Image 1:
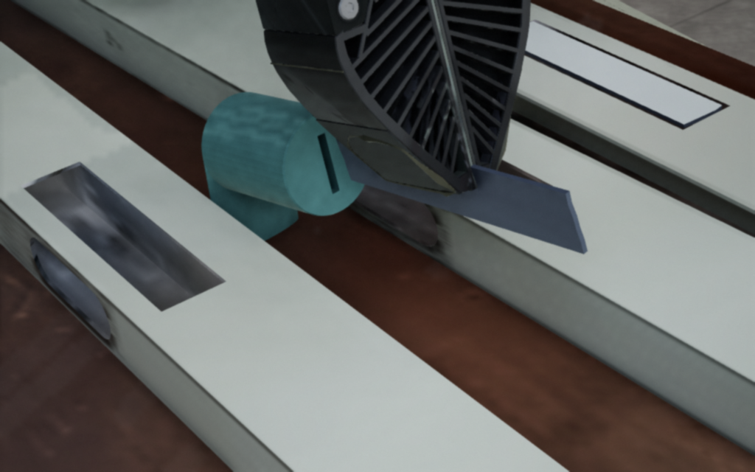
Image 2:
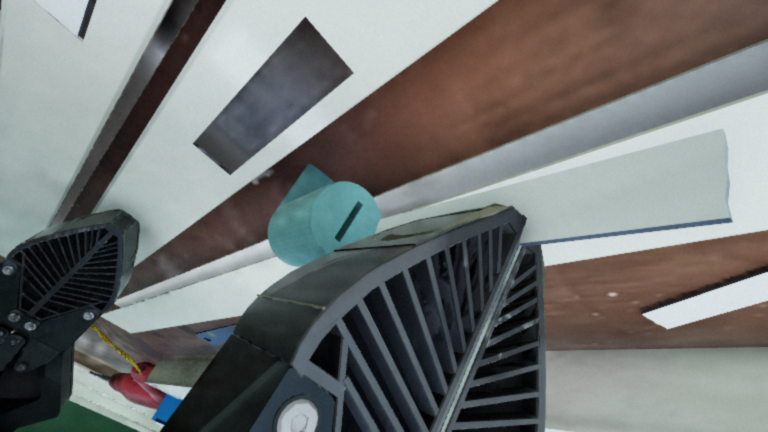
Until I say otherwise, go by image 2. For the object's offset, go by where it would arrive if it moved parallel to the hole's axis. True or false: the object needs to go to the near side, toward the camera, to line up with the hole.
False
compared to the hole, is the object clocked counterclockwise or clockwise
counterclockwise
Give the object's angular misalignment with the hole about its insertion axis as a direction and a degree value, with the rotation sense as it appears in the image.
anticlockwise 8 deg
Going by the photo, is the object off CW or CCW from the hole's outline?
It's off 8° CCW.
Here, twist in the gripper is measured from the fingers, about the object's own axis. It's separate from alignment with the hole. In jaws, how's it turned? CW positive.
-9°
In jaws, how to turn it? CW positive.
+9°
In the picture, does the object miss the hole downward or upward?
It misses downward in the picture.
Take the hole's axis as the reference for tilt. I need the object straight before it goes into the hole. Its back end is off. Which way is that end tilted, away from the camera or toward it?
Away from the camera.
